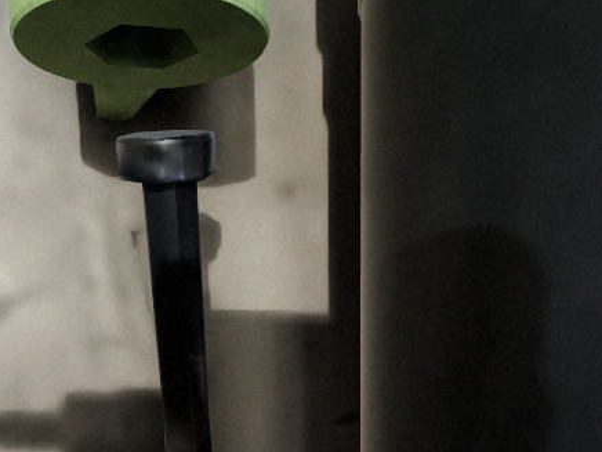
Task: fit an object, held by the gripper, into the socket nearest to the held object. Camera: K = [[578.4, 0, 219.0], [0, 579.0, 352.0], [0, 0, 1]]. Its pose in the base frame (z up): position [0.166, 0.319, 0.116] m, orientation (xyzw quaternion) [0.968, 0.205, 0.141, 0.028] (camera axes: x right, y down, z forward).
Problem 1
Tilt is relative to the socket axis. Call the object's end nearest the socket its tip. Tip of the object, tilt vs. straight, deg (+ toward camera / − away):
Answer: 18°

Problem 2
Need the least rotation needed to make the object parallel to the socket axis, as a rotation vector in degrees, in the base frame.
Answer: [-15, -8, -5]

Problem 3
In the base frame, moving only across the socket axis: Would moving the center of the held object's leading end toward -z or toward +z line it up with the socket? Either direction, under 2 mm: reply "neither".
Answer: neither

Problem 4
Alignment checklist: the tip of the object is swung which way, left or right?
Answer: left

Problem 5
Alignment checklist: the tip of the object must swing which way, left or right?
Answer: right

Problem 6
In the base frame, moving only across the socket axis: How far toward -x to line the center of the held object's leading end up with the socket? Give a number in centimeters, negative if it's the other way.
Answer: 0.20

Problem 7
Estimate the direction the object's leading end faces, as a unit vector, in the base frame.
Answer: [-0.50, 0.81, 0.30]
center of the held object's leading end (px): (165, 133)
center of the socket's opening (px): (143, 48)
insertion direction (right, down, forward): [-0.04, -0.99, -0.13]
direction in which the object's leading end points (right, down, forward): [-0.04, -0.90, -0.43]
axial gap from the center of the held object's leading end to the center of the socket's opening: 1.05 cm
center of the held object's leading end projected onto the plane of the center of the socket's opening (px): (161, 48)
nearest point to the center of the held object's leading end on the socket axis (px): (148, 134)
